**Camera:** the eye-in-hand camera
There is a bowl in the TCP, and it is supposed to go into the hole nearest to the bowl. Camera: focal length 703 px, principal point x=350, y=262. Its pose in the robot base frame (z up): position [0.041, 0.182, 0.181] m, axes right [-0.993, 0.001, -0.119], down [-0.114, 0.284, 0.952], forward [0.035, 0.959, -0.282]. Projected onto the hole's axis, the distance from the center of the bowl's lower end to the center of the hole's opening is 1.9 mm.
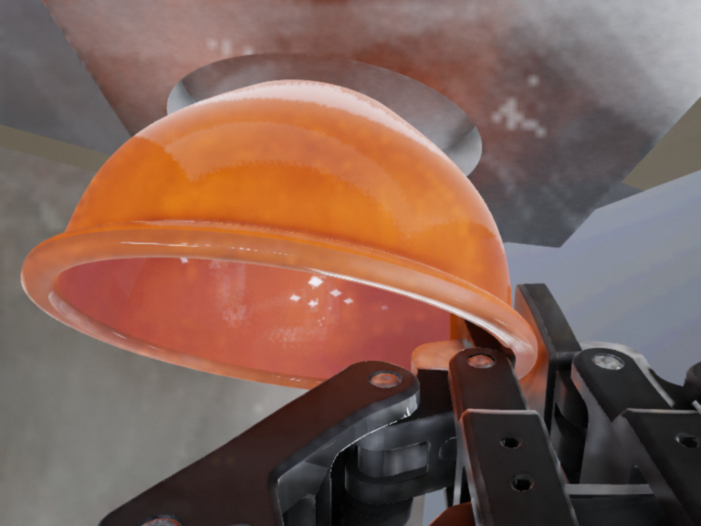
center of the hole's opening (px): x=324, y=142
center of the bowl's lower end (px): x=317, y=136
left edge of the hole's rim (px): x=168, y=118
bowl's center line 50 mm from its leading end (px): x=283, y=330
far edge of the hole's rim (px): x=315, y=198
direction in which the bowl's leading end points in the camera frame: [0.13, -0.93, 0.35]
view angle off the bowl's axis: 60°
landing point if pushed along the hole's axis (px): x=318, y=129
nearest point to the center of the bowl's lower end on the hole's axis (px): x=323, y=149
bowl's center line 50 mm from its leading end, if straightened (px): x=287, y=334

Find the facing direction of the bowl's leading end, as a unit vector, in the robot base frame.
[-0.01, 0.07, -1.00]

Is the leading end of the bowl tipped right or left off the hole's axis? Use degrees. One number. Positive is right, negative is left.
1

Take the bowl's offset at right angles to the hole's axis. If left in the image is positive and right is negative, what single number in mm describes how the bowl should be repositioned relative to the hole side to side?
-2 mm

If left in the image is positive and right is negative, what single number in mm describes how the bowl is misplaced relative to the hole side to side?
+2 mm

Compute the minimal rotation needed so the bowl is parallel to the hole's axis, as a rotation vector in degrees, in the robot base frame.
[-4, -1, 0]

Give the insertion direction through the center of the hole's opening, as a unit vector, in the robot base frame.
[0.00, 0.00, -1.00]

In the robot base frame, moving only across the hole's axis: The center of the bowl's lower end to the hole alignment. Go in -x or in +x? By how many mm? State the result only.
-x, 1 mm

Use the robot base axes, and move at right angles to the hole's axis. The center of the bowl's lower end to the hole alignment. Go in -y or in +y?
+y

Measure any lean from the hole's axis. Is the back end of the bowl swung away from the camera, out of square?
No

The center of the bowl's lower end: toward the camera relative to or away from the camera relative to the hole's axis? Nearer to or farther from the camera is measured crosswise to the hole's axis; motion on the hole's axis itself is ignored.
toward

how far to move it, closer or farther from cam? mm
farther, 7 mm
